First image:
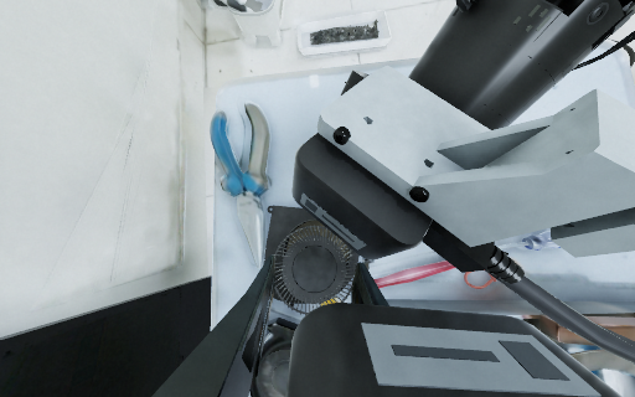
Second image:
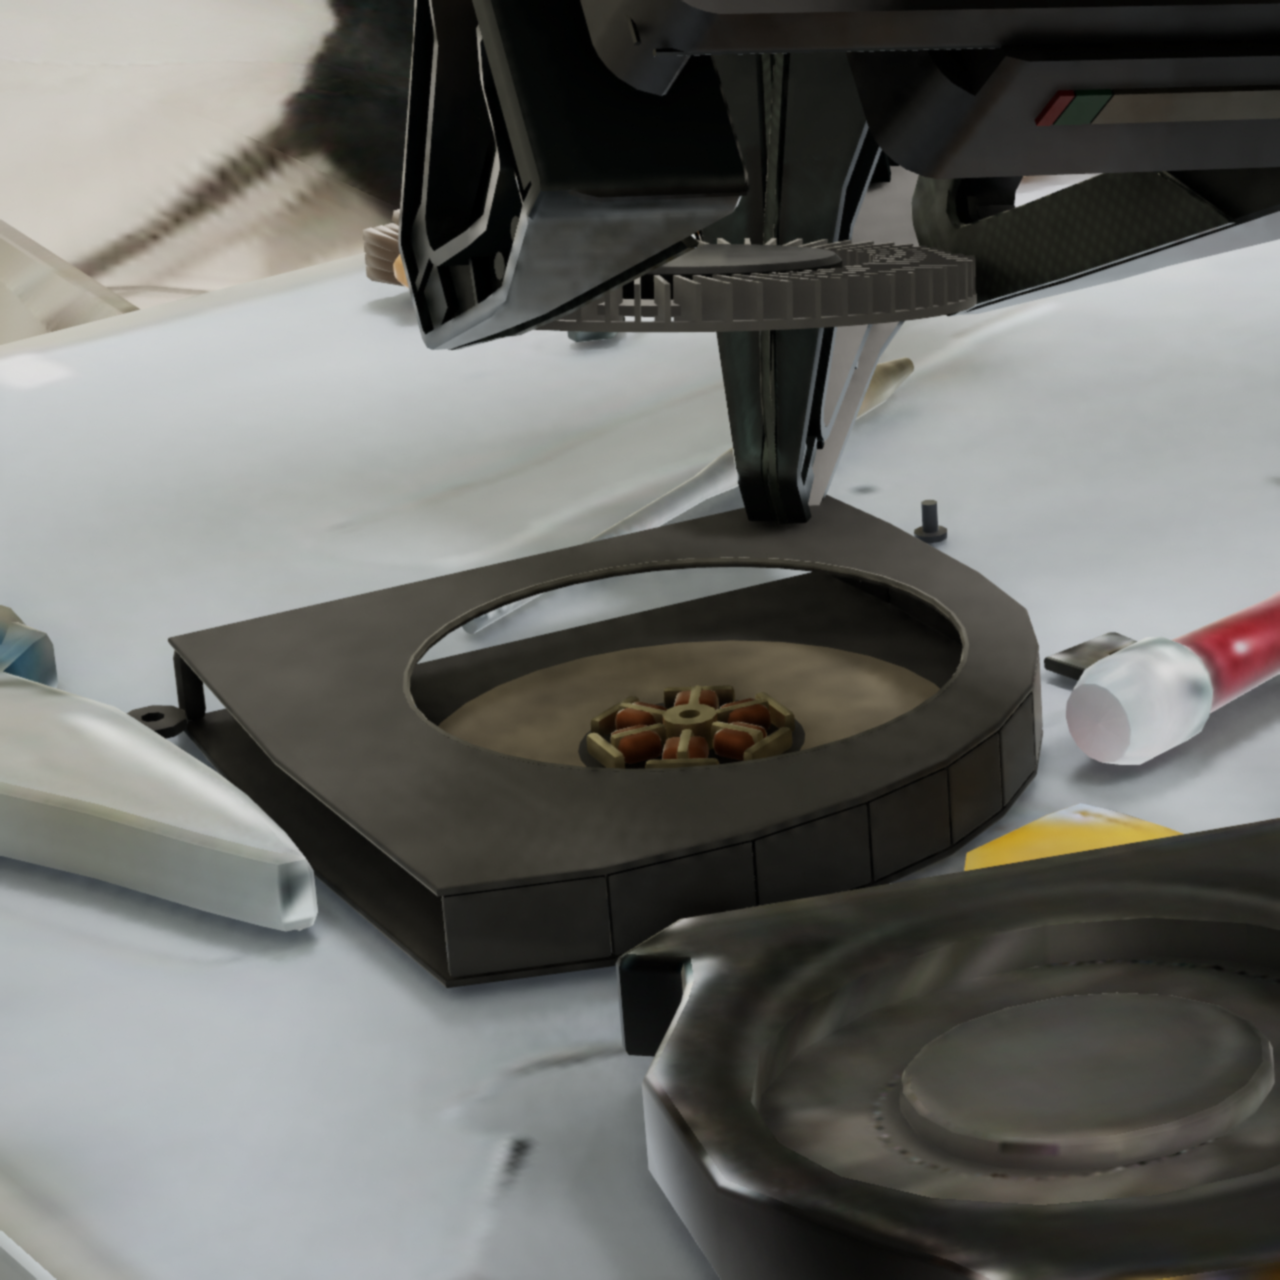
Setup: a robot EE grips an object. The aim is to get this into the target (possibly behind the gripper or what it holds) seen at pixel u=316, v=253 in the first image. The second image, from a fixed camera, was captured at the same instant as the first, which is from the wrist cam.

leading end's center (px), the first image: [314, 267]
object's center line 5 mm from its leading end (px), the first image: [314, 268]
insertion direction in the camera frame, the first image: [0.09, 0.11, 0.99]
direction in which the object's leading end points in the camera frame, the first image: [-0.07, 0.27, 0.96]
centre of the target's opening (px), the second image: [685, 660]
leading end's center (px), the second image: [695, 305]
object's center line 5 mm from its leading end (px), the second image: [695, 257]
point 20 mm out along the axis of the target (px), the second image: [672, 488]
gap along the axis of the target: 40.9 mm
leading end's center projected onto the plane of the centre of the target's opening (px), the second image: [721, 663]
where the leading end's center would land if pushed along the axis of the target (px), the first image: [319, 257]
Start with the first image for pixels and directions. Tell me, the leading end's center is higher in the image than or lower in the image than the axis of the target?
lower
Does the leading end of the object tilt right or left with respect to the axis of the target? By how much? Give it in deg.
left, 9°
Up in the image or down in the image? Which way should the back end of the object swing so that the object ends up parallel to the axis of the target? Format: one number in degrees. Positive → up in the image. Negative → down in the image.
-9
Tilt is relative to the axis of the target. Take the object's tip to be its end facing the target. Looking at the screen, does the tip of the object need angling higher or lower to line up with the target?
Higher
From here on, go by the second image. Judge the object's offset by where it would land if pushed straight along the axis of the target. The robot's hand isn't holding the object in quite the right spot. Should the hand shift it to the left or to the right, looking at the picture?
It should shift it to the left.
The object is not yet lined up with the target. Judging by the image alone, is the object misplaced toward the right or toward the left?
Toward the right
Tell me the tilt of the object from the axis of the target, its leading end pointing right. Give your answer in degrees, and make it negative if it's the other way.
-3
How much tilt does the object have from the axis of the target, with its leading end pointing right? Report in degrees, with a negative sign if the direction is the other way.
-3
